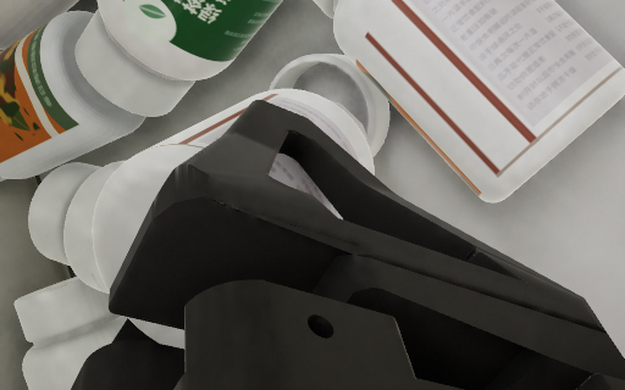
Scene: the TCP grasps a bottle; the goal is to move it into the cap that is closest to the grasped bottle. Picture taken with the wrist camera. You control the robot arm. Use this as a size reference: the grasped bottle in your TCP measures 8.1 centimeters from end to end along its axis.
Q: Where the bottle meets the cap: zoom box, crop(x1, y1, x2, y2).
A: crop(140, 20, 440, 320)
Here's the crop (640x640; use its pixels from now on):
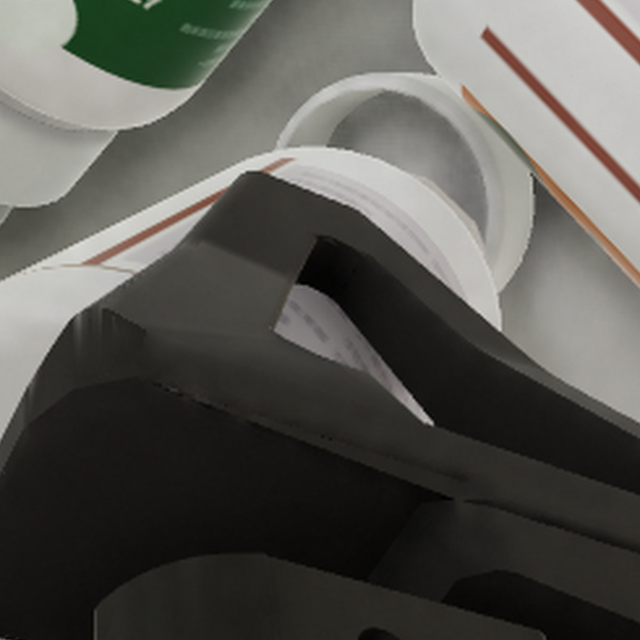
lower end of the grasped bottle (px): [378, 280]
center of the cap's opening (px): [375, 209]
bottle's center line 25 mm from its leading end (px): [313, 335]
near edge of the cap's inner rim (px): [482, 181]
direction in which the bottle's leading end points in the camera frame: [0.34, -0.34, 0.88]
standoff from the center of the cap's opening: 9 mm
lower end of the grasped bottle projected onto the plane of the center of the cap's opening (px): [407, 272]
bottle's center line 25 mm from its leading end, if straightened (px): [287, 308]
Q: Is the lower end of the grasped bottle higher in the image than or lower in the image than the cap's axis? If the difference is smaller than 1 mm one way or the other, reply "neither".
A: lower
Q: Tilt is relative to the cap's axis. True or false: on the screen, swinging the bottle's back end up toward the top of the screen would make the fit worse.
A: False
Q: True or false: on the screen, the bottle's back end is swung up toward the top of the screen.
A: False
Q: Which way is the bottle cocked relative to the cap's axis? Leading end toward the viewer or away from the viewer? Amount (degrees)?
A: away, 6°
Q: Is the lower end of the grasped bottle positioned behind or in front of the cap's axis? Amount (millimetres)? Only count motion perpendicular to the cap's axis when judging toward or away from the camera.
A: in front, 3 mm
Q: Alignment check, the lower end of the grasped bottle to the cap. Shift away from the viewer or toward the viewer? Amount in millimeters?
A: away, 3 mm
